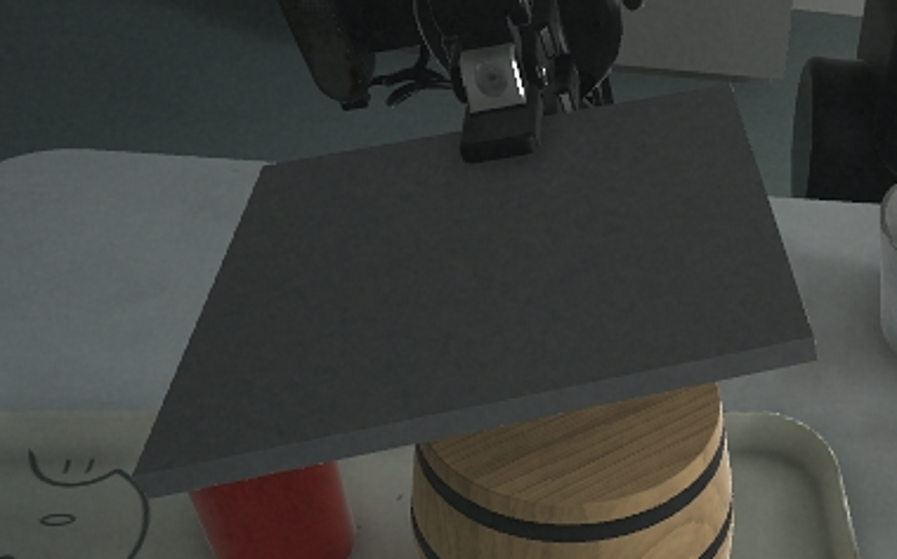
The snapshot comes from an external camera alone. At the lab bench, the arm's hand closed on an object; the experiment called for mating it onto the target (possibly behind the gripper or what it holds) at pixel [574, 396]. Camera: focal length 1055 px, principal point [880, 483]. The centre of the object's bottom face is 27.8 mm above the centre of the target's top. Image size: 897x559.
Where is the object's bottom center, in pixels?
[503, 259]

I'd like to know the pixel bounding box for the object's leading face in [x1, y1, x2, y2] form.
[149, 103, 817, 499]

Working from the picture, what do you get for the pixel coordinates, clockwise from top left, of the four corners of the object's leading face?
[273, 185], [734, 103], [817, 360], [149, 499]

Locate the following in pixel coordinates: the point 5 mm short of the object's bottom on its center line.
[497, 242]

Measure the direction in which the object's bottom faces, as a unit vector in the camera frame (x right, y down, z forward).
[0.08, 0.72, 0.69]

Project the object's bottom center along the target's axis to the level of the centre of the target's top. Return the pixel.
[511, 342]

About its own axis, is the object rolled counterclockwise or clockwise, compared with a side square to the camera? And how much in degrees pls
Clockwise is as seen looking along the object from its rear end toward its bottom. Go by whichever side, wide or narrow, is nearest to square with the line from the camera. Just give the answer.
11° clockwise

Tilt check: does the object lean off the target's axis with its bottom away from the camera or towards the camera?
towards

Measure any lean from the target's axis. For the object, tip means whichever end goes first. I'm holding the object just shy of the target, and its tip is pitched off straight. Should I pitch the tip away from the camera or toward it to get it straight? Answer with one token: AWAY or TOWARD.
AWAY

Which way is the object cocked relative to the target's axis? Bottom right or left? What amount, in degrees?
14° right

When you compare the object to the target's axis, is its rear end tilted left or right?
left

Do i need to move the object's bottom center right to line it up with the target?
yes

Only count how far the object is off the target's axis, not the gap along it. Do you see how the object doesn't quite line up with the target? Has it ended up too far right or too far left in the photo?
It's ended up too far left.

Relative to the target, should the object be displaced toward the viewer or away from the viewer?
Toward the viewer
